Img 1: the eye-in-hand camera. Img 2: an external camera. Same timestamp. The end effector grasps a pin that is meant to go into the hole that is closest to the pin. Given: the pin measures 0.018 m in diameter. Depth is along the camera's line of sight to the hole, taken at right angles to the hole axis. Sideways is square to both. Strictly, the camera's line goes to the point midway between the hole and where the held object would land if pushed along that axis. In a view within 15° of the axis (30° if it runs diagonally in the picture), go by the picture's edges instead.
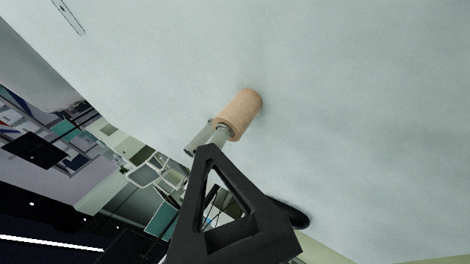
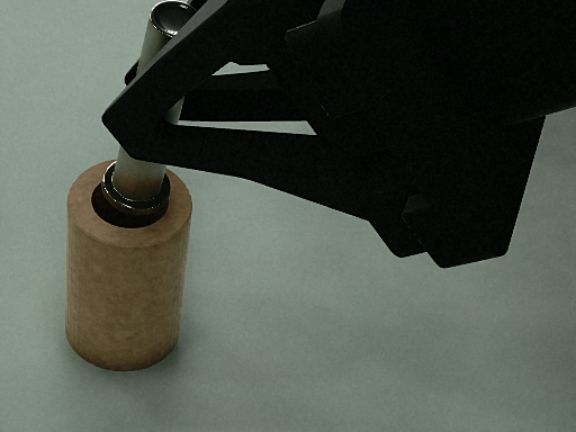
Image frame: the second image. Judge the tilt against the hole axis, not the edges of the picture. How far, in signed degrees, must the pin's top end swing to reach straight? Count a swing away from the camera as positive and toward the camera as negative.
+5°
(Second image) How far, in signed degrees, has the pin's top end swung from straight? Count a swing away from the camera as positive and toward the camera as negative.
-5°
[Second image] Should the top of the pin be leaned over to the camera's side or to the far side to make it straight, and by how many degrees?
To the far side, 5 degrees.
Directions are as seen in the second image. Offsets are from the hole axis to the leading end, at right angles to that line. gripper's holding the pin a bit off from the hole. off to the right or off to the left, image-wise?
to the right
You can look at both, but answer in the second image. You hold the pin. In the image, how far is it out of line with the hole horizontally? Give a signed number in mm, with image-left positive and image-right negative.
-1.2 mm
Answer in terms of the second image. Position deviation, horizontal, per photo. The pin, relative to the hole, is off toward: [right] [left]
Right
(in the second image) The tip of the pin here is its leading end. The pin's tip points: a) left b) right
a
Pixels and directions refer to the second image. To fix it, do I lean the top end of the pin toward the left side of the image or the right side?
Left side
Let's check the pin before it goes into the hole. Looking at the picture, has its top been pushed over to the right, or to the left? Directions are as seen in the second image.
Right
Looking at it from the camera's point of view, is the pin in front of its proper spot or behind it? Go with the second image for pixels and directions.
behind
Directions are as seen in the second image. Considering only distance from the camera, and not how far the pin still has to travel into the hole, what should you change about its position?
Move it closer to the camera
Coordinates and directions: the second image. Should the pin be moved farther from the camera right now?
No
